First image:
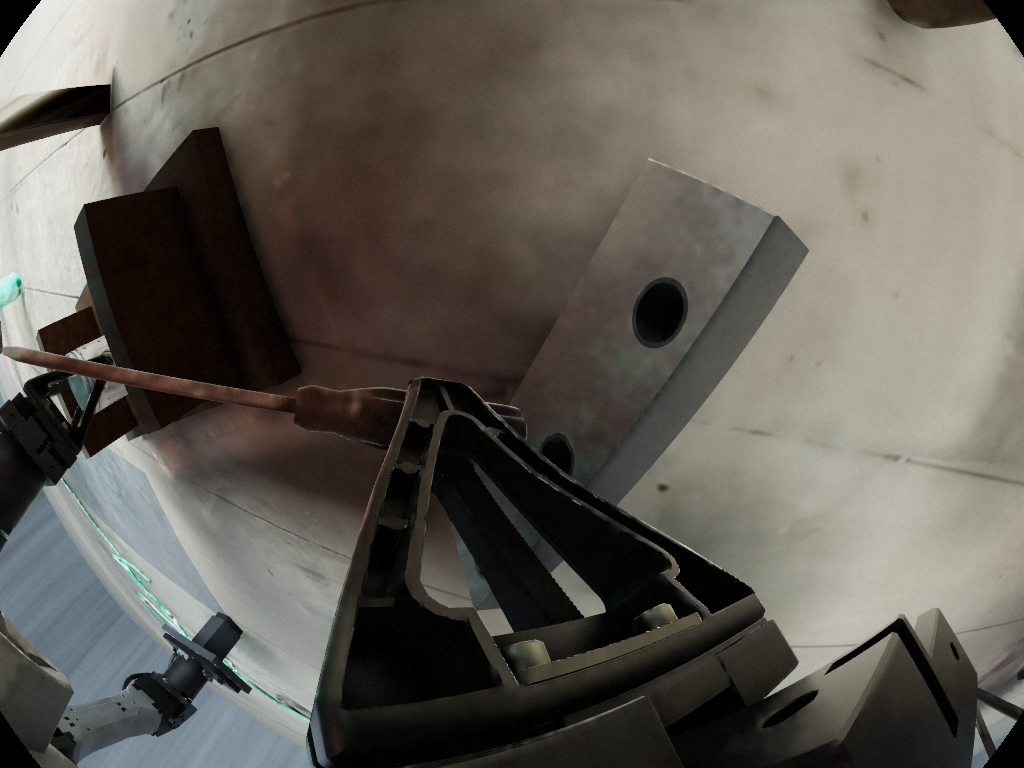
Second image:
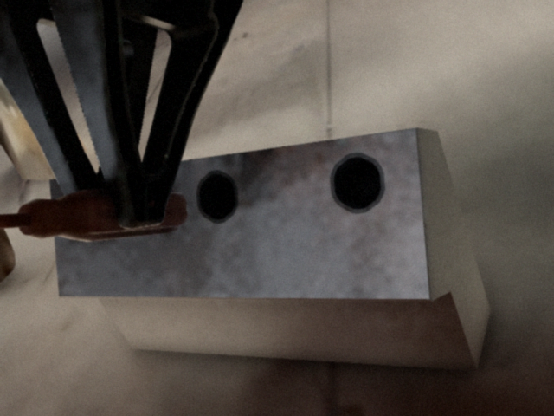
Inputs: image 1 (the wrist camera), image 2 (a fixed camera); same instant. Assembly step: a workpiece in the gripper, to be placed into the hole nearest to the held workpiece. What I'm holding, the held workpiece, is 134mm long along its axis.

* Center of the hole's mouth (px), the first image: (554, 463)
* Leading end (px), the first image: (517, 434)
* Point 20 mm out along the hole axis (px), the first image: (491, 458)
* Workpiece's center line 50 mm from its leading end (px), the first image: (318, 409)
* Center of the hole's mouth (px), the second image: (216, 196)
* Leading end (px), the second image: (174, 209)
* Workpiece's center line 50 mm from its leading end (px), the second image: (44, 218)
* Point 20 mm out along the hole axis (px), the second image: (176, 198)
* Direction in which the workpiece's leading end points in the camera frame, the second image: [0.51, -0.04, 0.86]
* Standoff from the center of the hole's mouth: 14.2 mm
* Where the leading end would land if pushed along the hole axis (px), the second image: (202, 207)
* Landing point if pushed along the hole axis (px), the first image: (561, 440)
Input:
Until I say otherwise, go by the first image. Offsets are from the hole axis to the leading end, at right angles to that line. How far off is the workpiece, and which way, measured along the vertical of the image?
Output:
6.8 mm toward the top
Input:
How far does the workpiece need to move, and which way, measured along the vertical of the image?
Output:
6.8 mm toward the bottom
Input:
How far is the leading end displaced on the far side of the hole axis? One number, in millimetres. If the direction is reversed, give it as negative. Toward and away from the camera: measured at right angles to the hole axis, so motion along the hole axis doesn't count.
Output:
-2.2
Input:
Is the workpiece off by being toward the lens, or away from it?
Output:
Toward the lens, 2.2 mm.
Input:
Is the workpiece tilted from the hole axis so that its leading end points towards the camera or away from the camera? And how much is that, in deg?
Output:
Towards, 0.7°
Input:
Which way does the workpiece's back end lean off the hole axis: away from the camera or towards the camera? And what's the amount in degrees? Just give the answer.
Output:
Away, 0.7°
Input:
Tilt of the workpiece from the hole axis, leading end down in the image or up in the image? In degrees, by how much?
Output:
Up, 0.8°
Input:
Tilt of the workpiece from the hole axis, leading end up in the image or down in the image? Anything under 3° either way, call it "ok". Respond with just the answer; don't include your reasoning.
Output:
ok
